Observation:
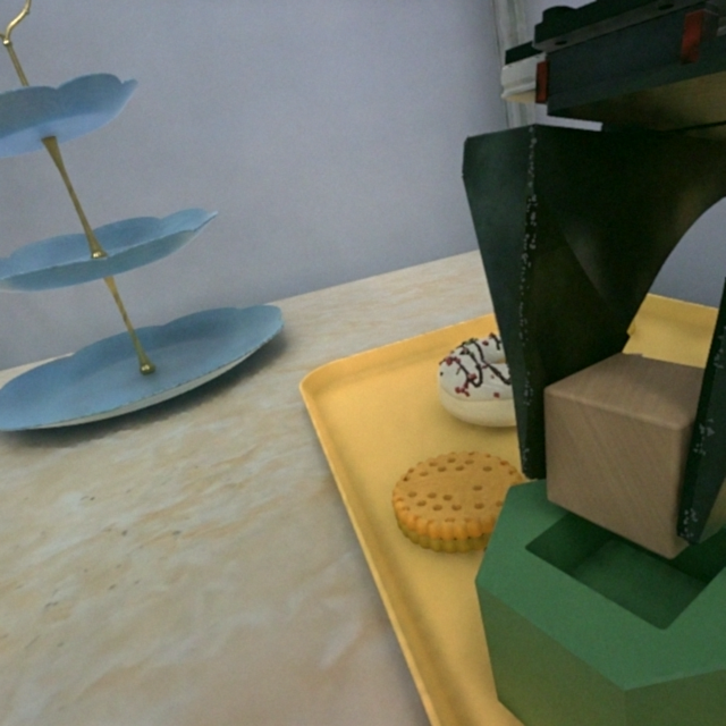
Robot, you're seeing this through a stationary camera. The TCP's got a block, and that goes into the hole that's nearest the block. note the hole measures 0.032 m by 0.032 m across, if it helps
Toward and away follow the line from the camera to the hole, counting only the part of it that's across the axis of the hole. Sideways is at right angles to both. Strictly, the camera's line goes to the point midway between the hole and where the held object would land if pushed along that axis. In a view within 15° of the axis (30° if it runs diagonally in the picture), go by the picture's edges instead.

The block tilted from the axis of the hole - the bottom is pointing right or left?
left

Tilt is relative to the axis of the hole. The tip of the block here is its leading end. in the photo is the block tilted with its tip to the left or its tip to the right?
left

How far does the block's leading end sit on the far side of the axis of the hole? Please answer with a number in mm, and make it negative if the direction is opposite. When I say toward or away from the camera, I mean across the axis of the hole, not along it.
11.8

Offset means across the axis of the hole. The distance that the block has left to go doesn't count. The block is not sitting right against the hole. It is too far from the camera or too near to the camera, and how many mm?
Too far from the camera, by 11.8 mm.

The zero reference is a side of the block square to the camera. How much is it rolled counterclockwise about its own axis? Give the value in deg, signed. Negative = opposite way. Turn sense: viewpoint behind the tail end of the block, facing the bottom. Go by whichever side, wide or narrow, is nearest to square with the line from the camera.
-29

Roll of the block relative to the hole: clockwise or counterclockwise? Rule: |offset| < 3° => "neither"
neither

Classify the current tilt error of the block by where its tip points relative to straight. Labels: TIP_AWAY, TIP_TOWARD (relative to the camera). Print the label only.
TIP_TOWARD

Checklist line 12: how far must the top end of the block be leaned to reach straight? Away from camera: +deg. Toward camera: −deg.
-3°

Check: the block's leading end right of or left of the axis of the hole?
right

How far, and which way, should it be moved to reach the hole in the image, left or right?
2.5 mm left
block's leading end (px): (640,500)
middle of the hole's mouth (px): (630,543)
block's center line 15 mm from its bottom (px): (642,442)
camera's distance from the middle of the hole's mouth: 13.4 cm
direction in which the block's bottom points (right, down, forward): [0.14, 0.94, 0.32]
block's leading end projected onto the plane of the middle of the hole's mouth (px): (641,510)
